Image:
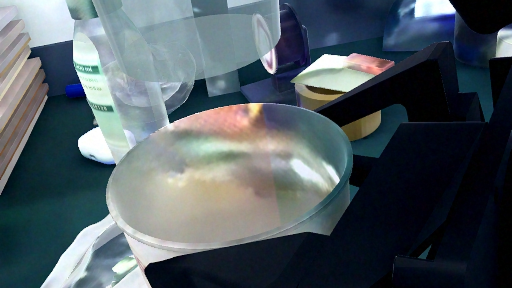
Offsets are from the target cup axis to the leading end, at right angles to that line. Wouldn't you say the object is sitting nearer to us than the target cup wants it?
No

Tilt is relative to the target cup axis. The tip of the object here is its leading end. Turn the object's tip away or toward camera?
toward
